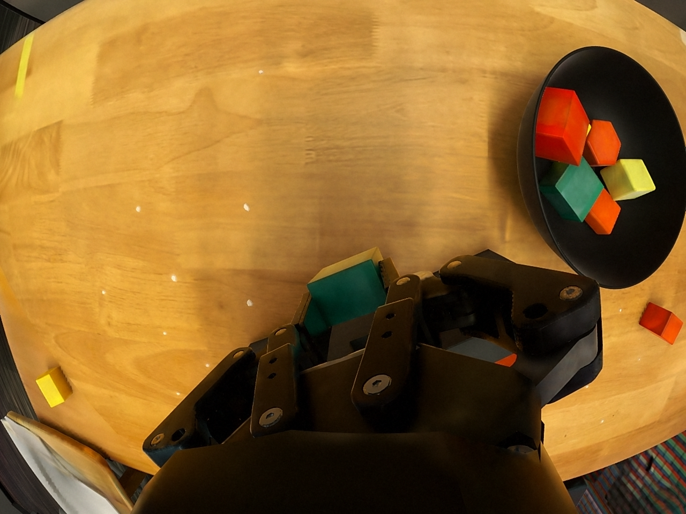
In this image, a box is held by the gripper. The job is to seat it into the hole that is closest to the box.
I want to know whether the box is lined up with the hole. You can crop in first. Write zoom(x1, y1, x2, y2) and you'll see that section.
zoom(270, 230, 450, 410)
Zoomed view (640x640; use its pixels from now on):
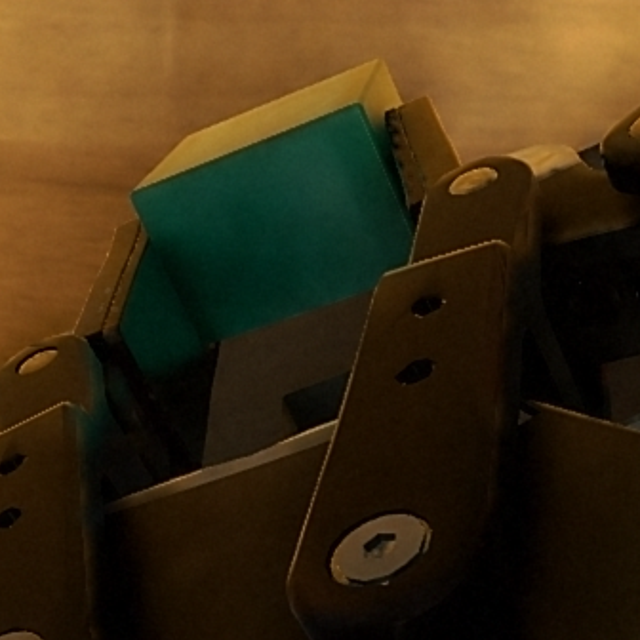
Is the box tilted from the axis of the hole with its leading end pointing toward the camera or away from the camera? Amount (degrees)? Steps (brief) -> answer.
If it were straight, the box would be seen about 71° from end-on
It's seen about 74° from end-on
Its tail end leans 74 - 71 = 3° away from the camera, so its leading end points toward the camera
Final answer: Toward, 3°
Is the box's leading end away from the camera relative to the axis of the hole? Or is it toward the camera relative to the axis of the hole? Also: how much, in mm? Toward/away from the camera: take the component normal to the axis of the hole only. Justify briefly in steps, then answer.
Leading end at (328,269), hole at (388,403)
Gap along the axis ≈ 24.2 mm
Pushed straight in, it lands at (389,406)
Its miss has a component of 2.9 px toward the camera
Scale that way ≈ 2.9 px/mm
Offset = 2.9 / 2.9 = 1.0 mm
Final answer: Toward, 1.0 mm
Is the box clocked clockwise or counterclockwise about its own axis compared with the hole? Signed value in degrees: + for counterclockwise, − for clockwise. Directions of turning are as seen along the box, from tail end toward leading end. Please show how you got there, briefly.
Across its leading end, its midline runs from (224,306) to (438,229)
Matched to the hole, that would run from (221,312) to (437,224)
So it's rolled about 8° clockwise
Final answer: -8
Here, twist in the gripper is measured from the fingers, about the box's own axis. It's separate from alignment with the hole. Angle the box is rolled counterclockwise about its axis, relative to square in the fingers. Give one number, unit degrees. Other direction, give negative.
-8
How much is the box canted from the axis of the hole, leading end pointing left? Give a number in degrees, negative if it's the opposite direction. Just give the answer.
0
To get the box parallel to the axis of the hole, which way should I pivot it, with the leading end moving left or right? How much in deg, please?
0°
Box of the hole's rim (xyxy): [274, 318, 515, 499]
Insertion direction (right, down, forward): [0.40, 0.90, 0.17]
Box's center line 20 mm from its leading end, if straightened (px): (273,146)
